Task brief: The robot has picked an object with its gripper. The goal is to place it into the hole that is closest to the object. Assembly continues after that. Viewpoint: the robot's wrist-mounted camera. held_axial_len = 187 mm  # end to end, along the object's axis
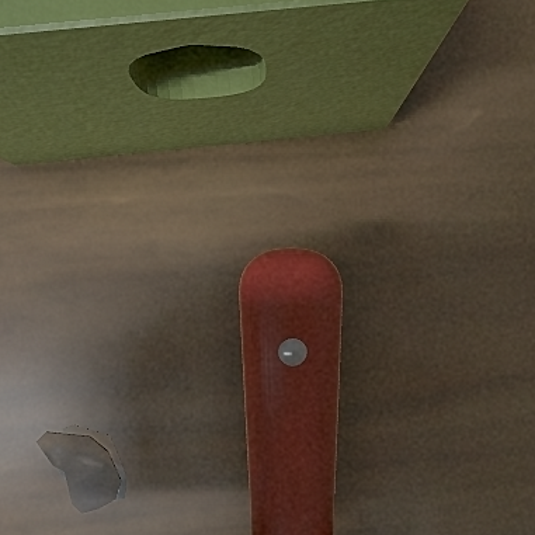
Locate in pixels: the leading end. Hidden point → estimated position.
(290, 248)
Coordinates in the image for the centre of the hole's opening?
(199, 75)
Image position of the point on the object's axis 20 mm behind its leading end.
(291, 371)
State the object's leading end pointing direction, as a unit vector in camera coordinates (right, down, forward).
[0.00, -0.98, -0.19]
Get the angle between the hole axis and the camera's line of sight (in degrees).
67°
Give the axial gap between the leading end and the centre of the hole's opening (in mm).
26.2 mm
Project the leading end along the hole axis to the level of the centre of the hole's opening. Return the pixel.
(271, 66)
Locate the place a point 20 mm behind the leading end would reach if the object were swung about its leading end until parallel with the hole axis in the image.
(303, 371)
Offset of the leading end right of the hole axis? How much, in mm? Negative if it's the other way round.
10.8
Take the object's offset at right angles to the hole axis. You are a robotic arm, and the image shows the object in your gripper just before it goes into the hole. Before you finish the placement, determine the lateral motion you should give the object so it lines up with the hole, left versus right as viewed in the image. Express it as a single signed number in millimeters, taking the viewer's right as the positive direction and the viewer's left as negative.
-10.8 mm
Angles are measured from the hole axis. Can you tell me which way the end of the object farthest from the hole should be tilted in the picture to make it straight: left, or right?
Right
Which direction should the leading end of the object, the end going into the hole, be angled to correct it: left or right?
left
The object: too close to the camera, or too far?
Too close
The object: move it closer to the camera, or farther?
Farther
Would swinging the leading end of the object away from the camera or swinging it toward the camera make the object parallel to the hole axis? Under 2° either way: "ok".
ok
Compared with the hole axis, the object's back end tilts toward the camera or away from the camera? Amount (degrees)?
Away, 1°
